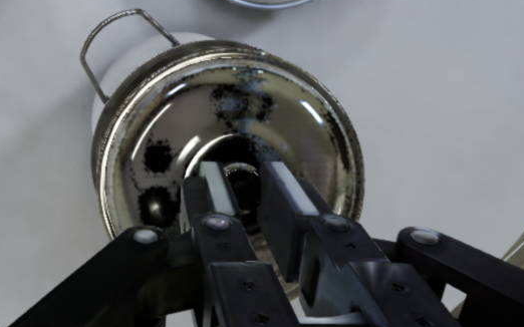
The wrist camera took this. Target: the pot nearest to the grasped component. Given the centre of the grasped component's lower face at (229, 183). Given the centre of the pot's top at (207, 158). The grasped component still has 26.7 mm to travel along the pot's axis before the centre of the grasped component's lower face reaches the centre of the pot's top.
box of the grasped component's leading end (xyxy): [96, 48, 364, 314]
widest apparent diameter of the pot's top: 236 px
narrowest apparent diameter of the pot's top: 214 px
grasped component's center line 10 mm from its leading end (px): (235, 186)
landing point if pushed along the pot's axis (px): (210, 159)

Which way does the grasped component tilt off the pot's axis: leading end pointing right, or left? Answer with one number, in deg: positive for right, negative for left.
6

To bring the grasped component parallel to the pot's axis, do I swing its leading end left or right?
left

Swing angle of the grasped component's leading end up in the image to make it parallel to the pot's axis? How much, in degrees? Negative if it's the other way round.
16

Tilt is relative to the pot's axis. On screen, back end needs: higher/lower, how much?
Lower, 16°

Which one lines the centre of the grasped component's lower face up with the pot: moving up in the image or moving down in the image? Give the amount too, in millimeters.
0.2 mm up

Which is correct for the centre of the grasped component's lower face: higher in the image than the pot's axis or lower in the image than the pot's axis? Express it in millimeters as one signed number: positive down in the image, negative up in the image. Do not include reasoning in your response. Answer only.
0.2
